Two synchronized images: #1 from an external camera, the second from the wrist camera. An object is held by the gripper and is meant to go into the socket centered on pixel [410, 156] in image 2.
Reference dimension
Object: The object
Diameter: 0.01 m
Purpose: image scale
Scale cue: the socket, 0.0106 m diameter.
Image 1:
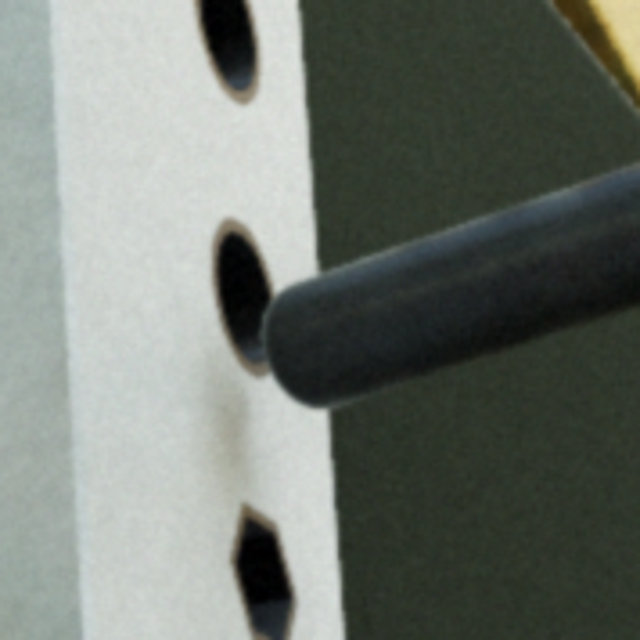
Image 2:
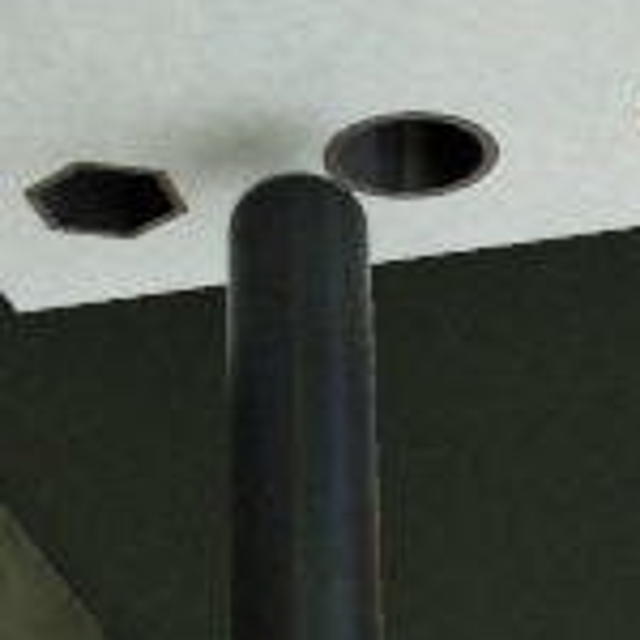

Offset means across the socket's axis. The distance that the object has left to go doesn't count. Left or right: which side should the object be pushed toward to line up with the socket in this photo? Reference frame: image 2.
right
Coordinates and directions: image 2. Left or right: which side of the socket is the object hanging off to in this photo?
left
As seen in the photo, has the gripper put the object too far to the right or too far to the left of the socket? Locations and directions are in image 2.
It has put it too far to the left.
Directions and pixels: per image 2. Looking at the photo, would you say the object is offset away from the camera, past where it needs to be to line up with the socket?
No
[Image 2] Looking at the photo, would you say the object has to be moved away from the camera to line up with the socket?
Yes
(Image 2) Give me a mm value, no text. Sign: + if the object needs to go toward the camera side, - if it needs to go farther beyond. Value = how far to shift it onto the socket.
-3
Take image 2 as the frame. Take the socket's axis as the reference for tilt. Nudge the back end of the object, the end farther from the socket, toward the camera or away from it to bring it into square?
Away from it
